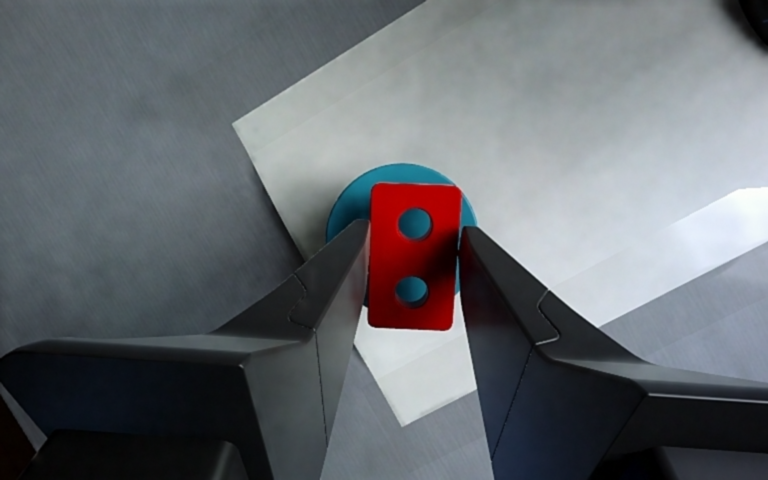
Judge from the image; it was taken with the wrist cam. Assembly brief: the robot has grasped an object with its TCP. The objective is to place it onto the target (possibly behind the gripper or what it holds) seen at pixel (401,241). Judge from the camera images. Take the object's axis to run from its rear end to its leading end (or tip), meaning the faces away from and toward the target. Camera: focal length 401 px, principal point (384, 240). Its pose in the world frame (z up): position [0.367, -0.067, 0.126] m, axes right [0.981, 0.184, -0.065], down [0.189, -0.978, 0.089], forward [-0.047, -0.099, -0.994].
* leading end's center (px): (412, 254)
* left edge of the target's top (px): (324, 240)
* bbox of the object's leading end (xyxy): [368, 181, 458, 322]
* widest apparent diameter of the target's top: 155 px
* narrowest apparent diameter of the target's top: 153 px
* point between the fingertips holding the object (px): (410, 238)
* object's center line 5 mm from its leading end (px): (412, 258)
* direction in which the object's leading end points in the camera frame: [0.03, -0.19, 0.98]
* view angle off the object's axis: 13°
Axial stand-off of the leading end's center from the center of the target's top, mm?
Unclear from nearly end-on: roughly 1 to 15 mm. A side view would help.
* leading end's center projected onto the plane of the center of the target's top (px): (411, 250)
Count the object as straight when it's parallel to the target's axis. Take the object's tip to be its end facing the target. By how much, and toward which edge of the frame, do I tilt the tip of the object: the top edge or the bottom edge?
6° toward the bottom edge
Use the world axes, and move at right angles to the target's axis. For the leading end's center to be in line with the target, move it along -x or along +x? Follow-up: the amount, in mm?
4 mm -x
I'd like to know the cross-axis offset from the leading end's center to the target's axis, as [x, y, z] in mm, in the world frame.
[-4.0, 2.3, 0.0]
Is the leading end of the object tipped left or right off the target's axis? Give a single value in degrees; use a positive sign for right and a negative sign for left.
-2
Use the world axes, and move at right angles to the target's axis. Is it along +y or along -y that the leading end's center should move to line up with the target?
+y
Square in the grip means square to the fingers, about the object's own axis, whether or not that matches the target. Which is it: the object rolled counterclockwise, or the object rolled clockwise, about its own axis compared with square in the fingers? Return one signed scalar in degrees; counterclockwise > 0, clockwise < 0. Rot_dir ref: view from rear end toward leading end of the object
1
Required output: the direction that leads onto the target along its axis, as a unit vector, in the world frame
[0.00, 0.00, -1.00]
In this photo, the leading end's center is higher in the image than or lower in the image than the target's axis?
lower
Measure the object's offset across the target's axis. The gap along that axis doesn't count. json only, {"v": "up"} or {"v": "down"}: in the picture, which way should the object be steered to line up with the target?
{"v": "up"}
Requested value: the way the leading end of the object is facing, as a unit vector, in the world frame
[-0.05, 0.09, -0.99]
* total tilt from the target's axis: 6°
